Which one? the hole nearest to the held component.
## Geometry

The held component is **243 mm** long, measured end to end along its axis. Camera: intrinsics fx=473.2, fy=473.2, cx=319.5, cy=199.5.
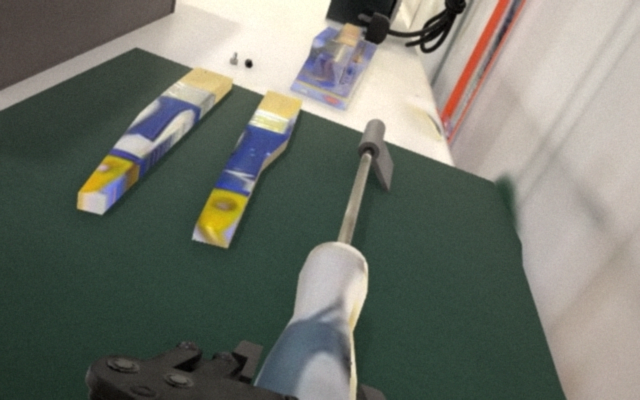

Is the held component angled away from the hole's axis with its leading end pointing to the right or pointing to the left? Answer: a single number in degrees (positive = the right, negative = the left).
-1

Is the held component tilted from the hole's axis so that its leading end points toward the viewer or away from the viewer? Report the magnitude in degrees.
Toward, 1°
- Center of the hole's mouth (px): x=368, y=151
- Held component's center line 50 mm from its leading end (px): x=359, y=189
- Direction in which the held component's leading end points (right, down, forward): [0.19, -0.50, 0.85]
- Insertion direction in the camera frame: [0.20, -0.48, 0.86]
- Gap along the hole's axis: 0.3 cm
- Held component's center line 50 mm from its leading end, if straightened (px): x=357, y=187
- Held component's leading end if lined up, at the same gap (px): x=368, y=153
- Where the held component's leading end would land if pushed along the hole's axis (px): x=369, y=149
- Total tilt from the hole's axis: 2°
